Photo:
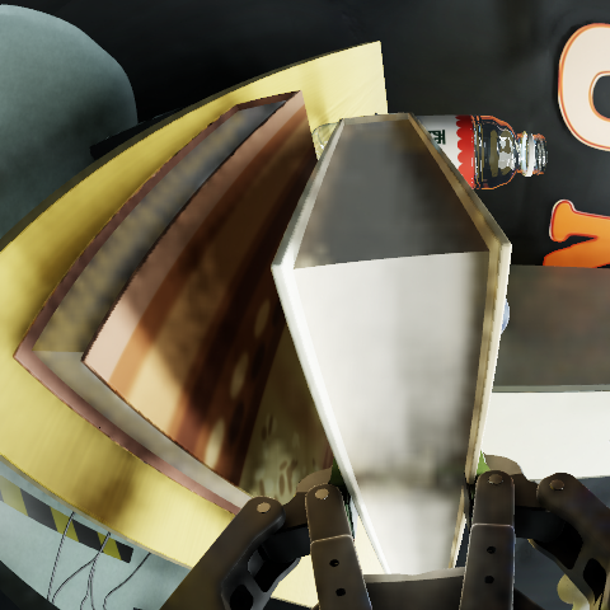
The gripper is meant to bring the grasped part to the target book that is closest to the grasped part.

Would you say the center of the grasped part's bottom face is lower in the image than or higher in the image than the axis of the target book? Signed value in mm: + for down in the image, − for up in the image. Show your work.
Leading end at (362, 381), target book at (323, 376)
Gap along the axis ≈ 26.0 mm
Pushed straight on, it lands at (316, 380)
Its miss has a component of 4.3 px down in the image
Scale that way ≈ 1.78 px/mm
Offset = 4.3 / 1.78 = 2.4 mm
=> 2.4

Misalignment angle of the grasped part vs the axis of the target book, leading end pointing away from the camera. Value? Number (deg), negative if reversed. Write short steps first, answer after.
If it were straight, the grasped part would be seen about 77° from end-on
It's seen about 85° from end-on
Its back end leans 85 - 77 = 8° away from the camera, so its leading end points towards the camera
=> -8

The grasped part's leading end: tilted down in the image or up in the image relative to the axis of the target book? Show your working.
Leading end at (362, 381)
30 mm back along its center line: (418, 376)
If it were straight, that would be at (418, 382)
The difference has a component of 6.3 px up in the image
At about 1.9 px/mm, that's 6.3 / 1.9 = 3.3 mm
Its back end leans asin(3.3 / 30) = 6° that way, so its leading end points down in the image
=> down

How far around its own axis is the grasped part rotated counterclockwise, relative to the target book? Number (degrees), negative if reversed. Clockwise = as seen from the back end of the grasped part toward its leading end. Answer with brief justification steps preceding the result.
Across its leading end, its midline runs from (362, 293) to (365, 533)
Matched to the target book, that would run from (359, 276) to (370, 541)
So it's rolled about 10° clockwise
=> -10

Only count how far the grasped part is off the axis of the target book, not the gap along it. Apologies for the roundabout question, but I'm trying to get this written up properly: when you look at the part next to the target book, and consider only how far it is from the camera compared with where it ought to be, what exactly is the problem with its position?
It's too close to the camera

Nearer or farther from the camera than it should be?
nearer

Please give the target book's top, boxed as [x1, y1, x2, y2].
[82, 88, 375, 555]

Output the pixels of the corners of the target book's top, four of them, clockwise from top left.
(302, 88), (375, 378), (353, 555), (82, 361)

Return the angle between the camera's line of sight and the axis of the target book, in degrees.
71°

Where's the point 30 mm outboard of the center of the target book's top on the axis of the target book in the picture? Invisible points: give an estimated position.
(373, 377)
